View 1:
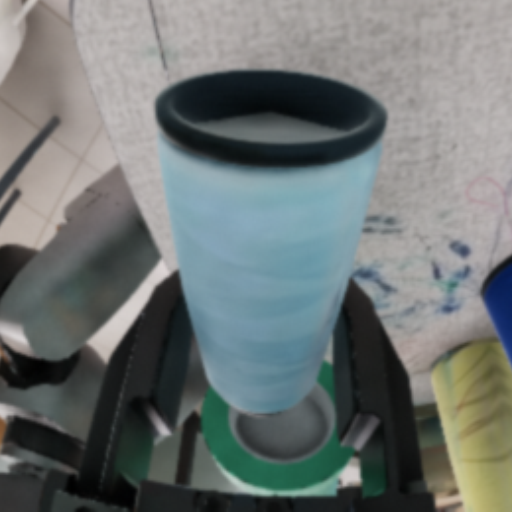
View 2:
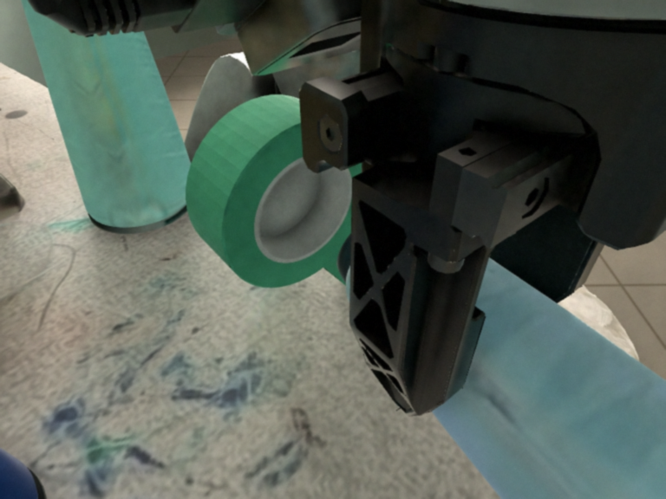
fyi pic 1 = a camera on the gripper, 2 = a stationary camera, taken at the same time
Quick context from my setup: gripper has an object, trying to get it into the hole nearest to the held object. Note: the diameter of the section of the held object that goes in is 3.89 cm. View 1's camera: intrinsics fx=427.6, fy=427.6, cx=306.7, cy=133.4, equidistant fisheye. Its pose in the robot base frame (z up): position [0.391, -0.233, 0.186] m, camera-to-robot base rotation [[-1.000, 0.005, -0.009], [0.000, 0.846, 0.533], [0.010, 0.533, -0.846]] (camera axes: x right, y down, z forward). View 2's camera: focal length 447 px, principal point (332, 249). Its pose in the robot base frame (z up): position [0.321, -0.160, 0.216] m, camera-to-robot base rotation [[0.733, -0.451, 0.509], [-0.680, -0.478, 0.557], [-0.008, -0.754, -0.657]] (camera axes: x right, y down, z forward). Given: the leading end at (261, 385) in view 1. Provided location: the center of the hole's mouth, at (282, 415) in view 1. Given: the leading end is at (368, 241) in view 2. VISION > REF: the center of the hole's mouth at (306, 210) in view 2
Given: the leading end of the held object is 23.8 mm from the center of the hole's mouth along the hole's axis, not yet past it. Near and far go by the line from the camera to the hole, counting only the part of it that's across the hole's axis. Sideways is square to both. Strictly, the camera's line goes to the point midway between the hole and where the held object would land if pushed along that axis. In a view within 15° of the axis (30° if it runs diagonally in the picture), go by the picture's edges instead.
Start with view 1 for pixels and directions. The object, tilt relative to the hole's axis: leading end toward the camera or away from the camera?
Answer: toward
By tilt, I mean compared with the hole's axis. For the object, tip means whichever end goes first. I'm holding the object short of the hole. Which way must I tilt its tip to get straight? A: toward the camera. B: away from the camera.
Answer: B
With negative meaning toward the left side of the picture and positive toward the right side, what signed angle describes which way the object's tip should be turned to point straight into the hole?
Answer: +2°
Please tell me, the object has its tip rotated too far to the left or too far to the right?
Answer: Too far to the left.
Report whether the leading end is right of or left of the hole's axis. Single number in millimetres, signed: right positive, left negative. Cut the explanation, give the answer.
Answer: -7
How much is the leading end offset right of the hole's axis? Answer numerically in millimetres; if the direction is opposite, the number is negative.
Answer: -7
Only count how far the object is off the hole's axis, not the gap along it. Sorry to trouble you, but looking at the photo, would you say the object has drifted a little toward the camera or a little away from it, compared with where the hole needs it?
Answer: away
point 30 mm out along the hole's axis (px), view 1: (282, 387)
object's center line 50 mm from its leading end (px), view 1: (263, 292)
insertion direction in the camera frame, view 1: [-0.05, 0.85, 0.53]
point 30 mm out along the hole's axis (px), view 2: (364, 253)
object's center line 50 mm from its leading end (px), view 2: (484, 351)
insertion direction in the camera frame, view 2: [-0.64, -0.50, 0.58]
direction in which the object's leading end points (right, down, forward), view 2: [-0.61, -0.62, 0.49]
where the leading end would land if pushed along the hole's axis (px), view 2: (323, 209)
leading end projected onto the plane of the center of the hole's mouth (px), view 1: (263, 407)
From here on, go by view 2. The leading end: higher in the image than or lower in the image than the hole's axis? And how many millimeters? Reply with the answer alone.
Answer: higher, 4 mm
